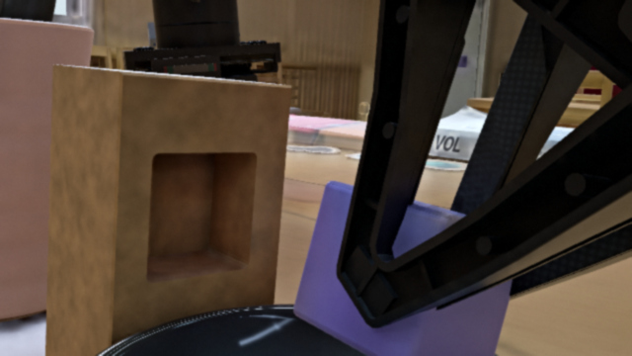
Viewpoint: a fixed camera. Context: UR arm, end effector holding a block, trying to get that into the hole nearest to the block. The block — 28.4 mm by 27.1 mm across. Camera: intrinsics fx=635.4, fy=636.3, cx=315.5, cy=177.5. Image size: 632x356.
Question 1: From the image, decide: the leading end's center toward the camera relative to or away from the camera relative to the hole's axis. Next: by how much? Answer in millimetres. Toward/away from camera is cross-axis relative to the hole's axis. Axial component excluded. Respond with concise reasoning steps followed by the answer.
Leading end at (351, 252), hole at (204, 215)
Gap along the axis ≈ 33.1 mm
Pushed straight in, it lands at (259, 219)
Its miss has a component of 53.1 px away from the camera
Scale that way ≈ 3.27 px/mm
Offset = 53.1 / 3.27 = 16.2 mm
=> Away, 16.2 mm
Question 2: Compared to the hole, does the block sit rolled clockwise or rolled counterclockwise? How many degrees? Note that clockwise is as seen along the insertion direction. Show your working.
Across its leading end, its midline runs from (334, 315) to (368, 188)
Matched to the hole, that would run from (344, 314) to (359, 187)
So it's rolled about 12° clockwise
=> Clockwise, 12°
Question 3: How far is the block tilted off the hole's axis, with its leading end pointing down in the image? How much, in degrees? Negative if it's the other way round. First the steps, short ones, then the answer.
Leading end at (351, 252)
30 mm back along its center line: (466, 298)
If it were straight, that would be at (467, 294)
The difference has a component of 4.0 px down in the image
At about 5.55 px/mm, that's 4.0 / 5.55 = 0.7 mm
Its rear end leans asin(0.7 / 30) = 1° that way, so its leading end points up in the image
=> -1
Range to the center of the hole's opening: 15.3 cm
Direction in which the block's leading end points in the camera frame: [-0.65, -0.19, 0.73]
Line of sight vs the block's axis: 48°
